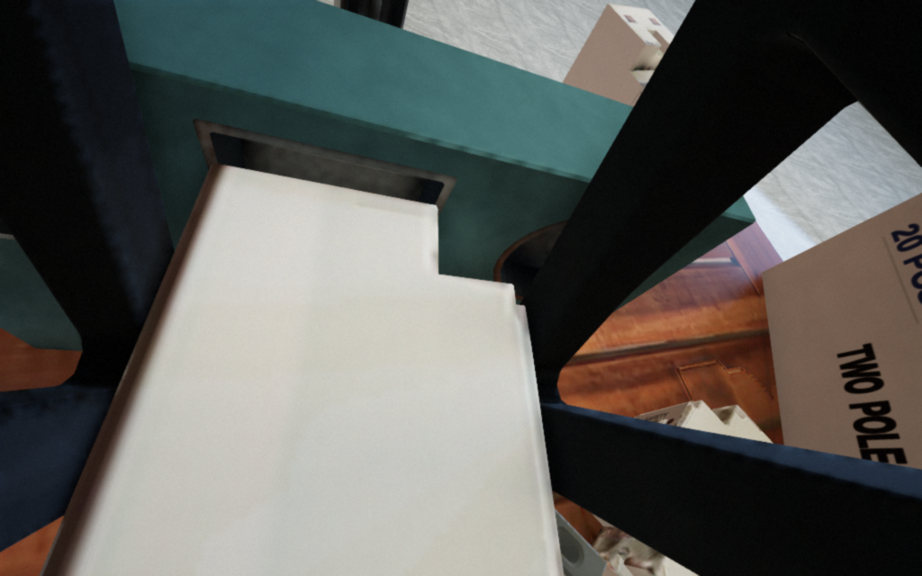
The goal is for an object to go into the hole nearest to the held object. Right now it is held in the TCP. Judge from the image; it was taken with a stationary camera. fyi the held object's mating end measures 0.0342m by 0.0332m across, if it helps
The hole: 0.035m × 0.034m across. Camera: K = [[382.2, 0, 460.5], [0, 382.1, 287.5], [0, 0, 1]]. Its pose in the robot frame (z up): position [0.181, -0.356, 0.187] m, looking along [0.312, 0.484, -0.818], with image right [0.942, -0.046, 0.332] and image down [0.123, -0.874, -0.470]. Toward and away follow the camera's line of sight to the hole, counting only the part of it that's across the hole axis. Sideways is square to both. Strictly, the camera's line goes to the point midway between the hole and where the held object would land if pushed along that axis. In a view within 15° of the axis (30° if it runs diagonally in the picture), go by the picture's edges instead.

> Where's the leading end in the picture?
[330, 243]
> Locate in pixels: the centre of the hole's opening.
[331, 228]
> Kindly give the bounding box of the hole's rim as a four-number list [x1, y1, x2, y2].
[209, 131, 444, 284]
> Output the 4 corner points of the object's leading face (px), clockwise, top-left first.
[214, 154], [438, 201], [398, 296], [244, 277]
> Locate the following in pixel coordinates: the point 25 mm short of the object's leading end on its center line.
[310, 370]
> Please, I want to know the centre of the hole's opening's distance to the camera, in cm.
7.7 cm
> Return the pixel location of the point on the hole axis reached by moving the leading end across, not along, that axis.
[330, 236]
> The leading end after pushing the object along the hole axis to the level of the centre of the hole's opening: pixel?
[331, 236]
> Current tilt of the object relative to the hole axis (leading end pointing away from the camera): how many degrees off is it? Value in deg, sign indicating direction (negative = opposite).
1
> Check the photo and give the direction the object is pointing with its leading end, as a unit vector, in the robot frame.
[0.01, 1.00, -0.02]
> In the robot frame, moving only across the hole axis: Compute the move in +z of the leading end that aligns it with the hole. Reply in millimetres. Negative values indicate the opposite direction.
2
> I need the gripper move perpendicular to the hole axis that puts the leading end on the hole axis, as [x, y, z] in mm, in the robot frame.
[0.0, 0.0, 2.5]
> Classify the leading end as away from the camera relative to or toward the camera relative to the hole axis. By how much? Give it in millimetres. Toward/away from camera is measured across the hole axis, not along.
Away, 2 mm
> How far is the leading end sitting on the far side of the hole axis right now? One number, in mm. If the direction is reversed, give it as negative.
2
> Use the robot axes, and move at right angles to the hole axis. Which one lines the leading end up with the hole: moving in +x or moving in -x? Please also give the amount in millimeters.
0 mm
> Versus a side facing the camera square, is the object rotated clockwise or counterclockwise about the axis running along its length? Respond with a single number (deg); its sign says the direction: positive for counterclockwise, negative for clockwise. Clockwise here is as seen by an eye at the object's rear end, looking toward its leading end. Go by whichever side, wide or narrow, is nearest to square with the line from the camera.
2
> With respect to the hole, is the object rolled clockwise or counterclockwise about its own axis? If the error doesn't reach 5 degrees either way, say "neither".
neither
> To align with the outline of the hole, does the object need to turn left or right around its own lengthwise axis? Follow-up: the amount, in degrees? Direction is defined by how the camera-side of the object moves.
0 degrees
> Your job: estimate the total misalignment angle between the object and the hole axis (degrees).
1 degree
